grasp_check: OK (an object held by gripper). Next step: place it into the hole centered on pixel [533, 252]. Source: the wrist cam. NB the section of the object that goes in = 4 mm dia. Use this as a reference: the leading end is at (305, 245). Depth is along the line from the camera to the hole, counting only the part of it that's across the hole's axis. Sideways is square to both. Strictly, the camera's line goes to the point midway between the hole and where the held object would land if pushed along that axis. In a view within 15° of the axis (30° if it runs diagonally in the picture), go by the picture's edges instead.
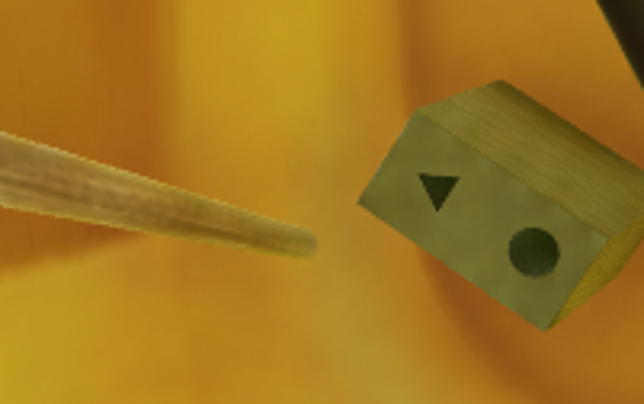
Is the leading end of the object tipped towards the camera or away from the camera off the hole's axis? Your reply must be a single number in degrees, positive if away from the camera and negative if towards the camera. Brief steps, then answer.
Leading end at (305, 245)
50 mm back along its center line: (167, 211)
If it were straight, that would be at (127, 328)
The difference has a component of 86.3 px towards the camera
At about 10.22 px/mm, that's 86.3 / 10.22 = 8.4 mm
Its tail end leans asin(8.4 / 50) = 10° that way, so its leading end points away from the camera
=> 10
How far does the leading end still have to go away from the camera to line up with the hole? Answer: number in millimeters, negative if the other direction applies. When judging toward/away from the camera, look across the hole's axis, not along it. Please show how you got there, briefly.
Leading end at (305, 245), hole at (533, 252)
Gap along the axis ≈ 17.7 mm
Pushed straight in, it lands at (354, 222)
Its miss has a component of 139.7 px away from the camera
Scale that way ≈ 8.6 px/mm
Offset = 139.7 / 8.6 = 16.2 mm
=> -16.2
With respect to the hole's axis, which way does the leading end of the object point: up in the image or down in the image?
Down
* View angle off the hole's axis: 16 degrees
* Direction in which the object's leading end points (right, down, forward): [0.42, 0.13, 0.90]
